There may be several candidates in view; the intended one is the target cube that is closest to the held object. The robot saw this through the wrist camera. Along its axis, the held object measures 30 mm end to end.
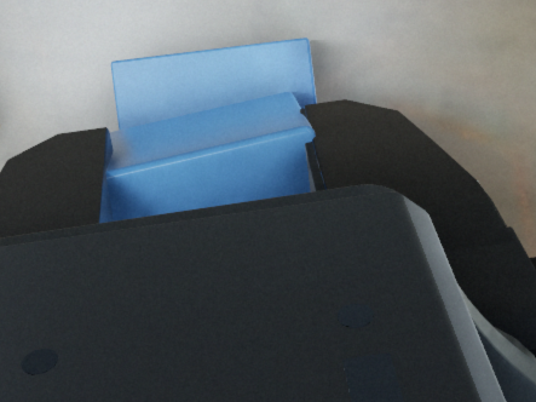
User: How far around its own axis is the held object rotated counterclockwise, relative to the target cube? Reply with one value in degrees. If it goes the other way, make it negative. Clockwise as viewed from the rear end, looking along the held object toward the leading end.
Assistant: 6
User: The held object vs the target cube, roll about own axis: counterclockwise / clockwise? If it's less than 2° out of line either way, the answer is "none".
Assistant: Counterclockwise
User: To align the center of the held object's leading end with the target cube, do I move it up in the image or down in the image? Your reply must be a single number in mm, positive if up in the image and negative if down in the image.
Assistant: 7.6
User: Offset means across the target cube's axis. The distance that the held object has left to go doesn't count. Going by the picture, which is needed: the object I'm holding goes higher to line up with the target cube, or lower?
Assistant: higher
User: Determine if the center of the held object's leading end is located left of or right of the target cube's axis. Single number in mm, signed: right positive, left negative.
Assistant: 0.2
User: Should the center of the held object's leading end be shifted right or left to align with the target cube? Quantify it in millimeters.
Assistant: 0.2 mm left
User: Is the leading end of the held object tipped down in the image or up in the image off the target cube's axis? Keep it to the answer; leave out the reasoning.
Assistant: Up
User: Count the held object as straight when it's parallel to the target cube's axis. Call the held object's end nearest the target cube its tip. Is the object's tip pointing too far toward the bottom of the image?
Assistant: No
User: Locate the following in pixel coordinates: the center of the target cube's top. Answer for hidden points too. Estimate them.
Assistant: [221, 151]
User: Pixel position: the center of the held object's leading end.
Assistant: [221, 207]
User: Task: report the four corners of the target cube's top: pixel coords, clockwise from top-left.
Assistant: [109, 60], [309, 36], [333, 242], [135, 265]
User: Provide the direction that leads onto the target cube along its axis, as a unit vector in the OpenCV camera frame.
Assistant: [0.04, -0.06, 1.00]
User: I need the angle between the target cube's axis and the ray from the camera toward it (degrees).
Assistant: 7
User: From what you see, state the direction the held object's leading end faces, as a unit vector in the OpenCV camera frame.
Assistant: [-0.06, -0.15, 0.99]
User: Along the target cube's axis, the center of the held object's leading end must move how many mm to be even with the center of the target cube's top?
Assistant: Can't tell exactly from nearly end-on: about 0 to 16 mm. A look from the side would help.
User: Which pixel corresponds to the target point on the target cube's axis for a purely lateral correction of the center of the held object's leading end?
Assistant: [219, 153]
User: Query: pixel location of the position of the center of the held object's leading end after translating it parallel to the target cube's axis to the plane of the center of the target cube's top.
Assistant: [223, 204]
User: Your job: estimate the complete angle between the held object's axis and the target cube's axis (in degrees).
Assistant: 8
